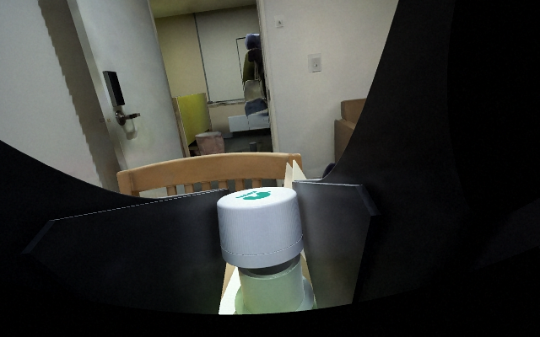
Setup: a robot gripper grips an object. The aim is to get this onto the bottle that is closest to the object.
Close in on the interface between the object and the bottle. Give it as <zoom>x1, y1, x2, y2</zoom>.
<zoom>160, 180, 310, 330</zoom>
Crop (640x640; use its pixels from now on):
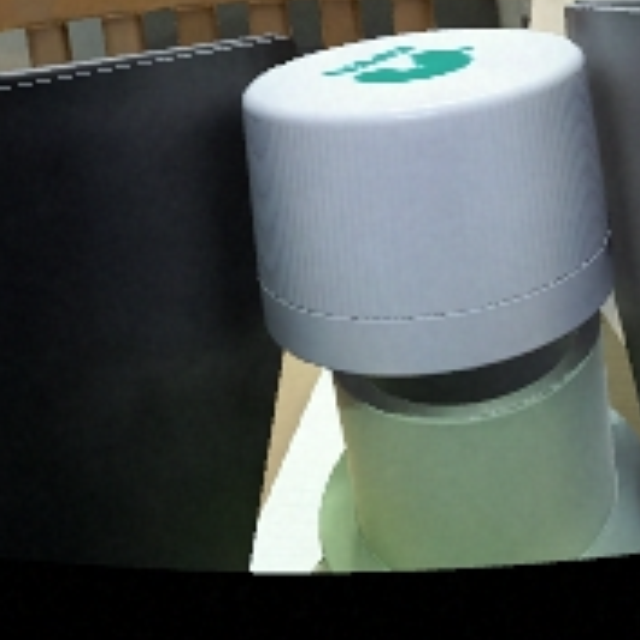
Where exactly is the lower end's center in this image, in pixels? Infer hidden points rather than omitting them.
(441, 287)
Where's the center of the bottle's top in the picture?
(463, 321)
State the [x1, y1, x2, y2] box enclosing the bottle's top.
[325, 242, 601, 421]
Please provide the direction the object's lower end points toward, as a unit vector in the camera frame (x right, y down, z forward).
[0.12, 0.99, 0.12]
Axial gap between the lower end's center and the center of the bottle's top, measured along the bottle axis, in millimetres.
5.1 mm
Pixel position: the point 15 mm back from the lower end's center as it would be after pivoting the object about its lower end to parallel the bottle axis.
(419, 138)
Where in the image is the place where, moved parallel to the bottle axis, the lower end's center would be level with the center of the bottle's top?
(448, 334)
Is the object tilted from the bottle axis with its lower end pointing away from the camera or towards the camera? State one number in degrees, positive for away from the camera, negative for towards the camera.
-11
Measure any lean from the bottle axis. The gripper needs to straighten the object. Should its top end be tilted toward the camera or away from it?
toward
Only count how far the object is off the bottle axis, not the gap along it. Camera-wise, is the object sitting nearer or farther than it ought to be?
nearer
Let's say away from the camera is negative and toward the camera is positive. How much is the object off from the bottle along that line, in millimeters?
+1.5 mm
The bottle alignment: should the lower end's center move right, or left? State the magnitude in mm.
1.5 mm right
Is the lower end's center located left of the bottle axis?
Yes
